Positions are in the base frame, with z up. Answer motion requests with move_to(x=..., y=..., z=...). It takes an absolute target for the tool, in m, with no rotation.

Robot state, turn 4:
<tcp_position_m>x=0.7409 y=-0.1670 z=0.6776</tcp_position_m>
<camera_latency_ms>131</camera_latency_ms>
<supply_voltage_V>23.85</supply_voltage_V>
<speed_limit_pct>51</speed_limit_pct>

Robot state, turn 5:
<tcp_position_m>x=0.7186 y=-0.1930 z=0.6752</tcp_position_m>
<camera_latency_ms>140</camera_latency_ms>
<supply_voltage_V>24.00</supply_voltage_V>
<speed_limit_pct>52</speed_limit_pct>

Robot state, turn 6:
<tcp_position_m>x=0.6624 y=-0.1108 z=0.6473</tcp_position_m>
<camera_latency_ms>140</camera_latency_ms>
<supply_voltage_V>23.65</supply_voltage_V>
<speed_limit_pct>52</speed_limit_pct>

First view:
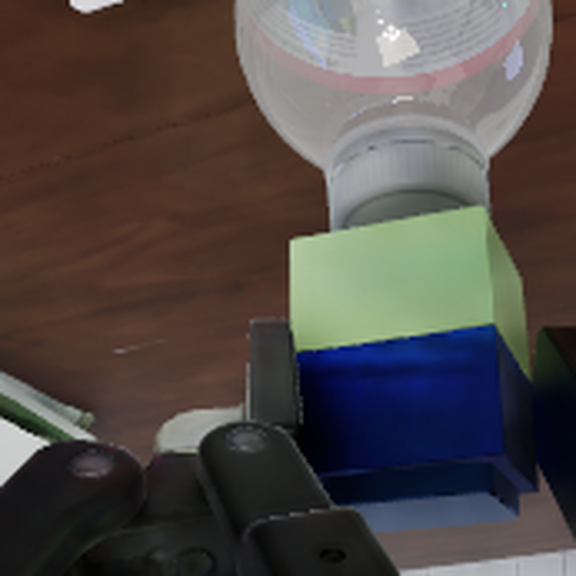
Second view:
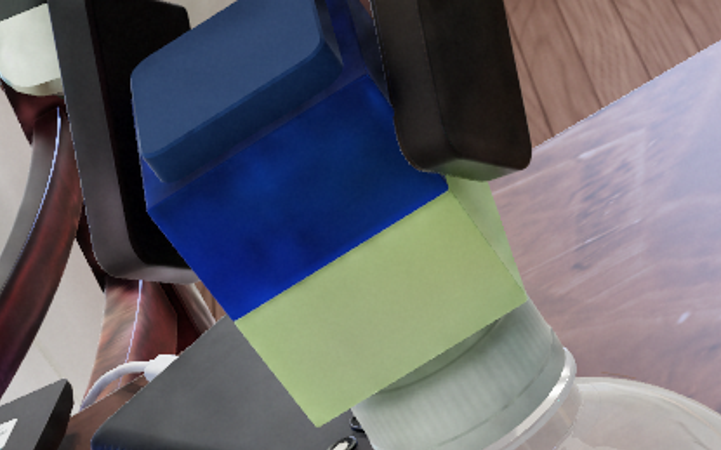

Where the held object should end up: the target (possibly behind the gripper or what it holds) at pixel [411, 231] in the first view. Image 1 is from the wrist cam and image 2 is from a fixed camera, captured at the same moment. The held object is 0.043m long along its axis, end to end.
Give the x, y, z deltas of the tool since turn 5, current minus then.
x=-0.0562 y=0.0822 z=-0.0279

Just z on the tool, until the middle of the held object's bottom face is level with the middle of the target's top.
move_to(x=0.6624, y=-0.1108, z=0.6417)

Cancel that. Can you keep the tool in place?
move_to(x=0.6624, y=-0.1108, z=0.6473)
